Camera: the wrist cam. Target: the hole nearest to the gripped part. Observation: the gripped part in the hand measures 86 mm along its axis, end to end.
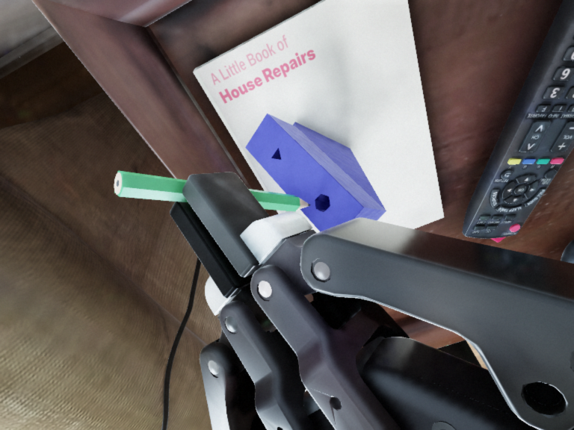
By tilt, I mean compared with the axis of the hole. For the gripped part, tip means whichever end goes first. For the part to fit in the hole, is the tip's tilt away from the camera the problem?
No

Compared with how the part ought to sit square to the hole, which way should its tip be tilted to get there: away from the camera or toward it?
Away from the camera

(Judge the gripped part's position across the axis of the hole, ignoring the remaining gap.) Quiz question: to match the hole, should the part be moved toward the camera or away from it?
Toward it

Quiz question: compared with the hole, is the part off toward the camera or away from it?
Away from it
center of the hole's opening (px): (322, 202)
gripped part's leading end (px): (310, 205)
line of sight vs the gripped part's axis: 40.4°
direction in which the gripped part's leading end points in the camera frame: [0.70, 0.05, 0.71]
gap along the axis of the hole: 1.4 mm
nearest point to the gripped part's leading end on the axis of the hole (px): (320, 202)
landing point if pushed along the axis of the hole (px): (311, 205)
